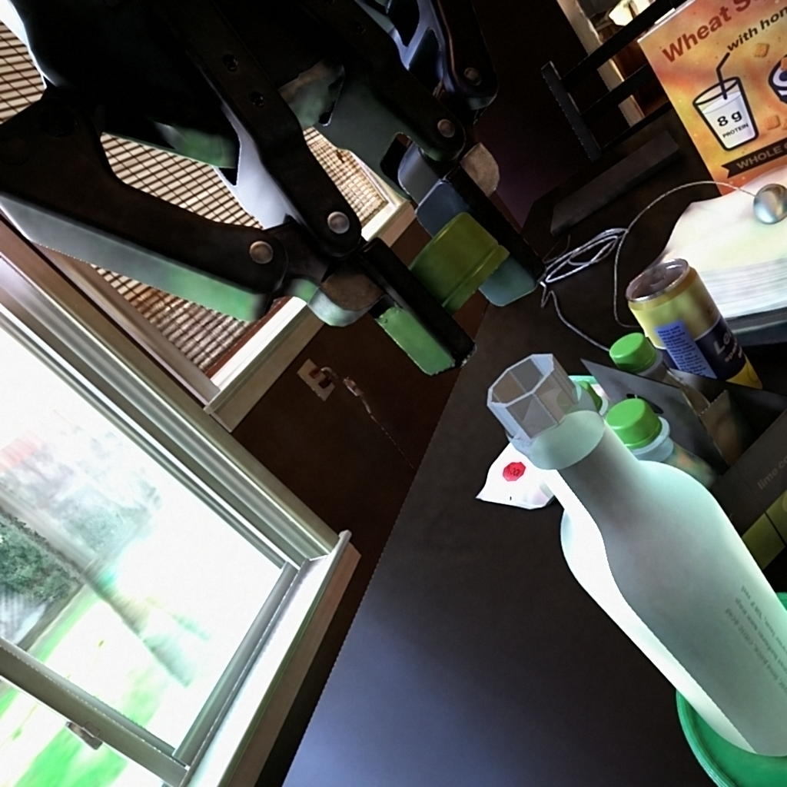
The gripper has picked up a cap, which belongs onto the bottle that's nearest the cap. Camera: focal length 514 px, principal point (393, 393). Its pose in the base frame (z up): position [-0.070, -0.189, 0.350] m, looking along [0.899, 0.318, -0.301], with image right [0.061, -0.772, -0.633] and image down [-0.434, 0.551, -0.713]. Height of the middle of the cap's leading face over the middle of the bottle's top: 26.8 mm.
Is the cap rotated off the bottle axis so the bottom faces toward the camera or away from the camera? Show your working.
Bottom at (472, 293)
10 mm back along its center line: (445, 267)
If it were straight, that would be at (449, 263)
The difference has a component of 1.7 px away from the camera
At about 0.71 px/mm, that's 1.7 / 0.71 = 2.4 mm
Its top leans asin(2.4 / 10) = 14° that way, so its bottom points toward the camera
Answer: toward
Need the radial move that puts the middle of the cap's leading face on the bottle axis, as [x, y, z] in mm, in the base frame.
[-3.7, 3.8, 0.0]
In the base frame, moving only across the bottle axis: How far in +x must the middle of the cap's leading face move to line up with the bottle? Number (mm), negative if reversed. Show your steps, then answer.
Move right ≈ -4.1 mm, along [0.11, -0.99, 0.00]
Move away from the camera ≈ -3.3 mm, along [0.99, 0.11, 0.00]
x: -4.1 × 0.11 + -3.3 × 0.99 = -3.7 mm
Answer: -3.7
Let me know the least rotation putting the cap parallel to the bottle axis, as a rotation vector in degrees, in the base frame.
[10, -13, 0]
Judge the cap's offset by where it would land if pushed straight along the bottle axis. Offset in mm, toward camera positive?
-3.3 mm
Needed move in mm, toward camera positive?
3.3 mm
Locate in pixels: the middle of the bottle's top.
(519, 379)
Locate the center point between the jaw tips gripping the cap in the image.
(489, 326)
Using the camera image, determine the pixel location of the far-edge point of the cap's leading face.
(472, 291)
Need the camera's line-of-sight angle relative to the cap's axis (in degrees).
89 degrees
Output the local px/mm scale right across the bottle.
3.7
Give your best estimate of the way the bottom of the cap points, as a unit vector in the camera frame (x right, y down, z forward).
[0.73, 0.68, 0.04]
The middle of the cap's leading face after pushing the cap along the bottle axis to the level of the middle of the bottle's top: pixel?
(528, 366)
